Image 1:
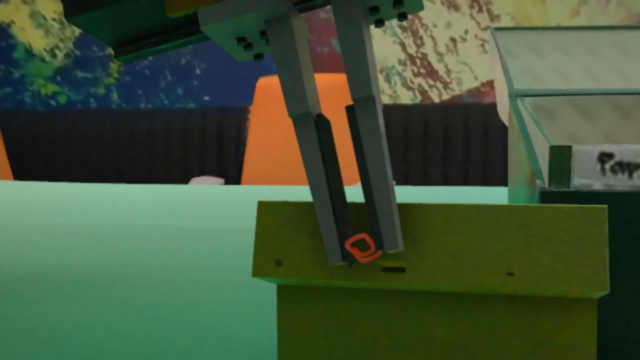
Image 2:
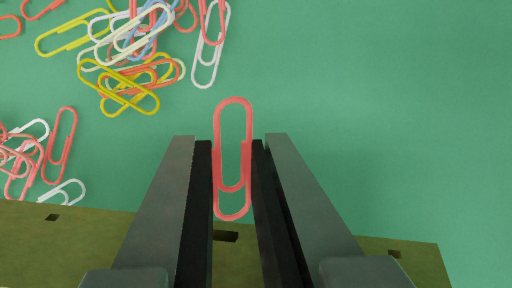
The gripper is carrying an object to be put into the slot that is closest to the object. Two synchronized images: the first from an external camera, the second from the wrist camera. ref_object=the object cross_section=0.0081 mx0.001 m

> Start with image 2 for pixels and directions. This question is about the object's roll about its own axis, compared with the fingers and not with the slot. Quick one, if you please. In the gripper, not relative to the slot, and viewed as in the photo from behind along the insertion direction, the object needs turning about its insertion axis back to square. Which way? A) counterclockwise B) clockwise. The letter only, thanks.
B
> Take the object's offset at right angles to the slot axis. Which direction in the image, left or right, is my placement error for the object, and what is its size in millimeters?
Right, 4.0 mm
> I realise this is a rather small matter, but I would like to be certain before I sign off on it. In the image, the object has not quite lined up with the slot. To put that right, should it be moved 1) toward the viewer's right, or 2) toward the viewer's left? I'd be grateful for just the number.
2
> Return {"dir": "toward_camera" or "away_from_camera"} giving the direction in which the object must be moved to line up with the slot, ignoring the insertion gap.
{"dir": "away_from_camera"}
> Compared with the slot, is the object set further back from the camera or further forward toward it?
Further forward
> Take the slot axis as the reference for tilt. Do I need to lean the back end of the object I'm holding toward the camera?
No.
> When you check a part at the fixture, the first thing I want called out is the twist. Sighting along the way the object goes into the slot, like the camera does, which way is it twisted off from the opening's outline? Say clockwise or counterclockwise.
counterclockwise
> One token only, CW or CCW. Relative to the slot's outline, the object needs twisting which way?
CW
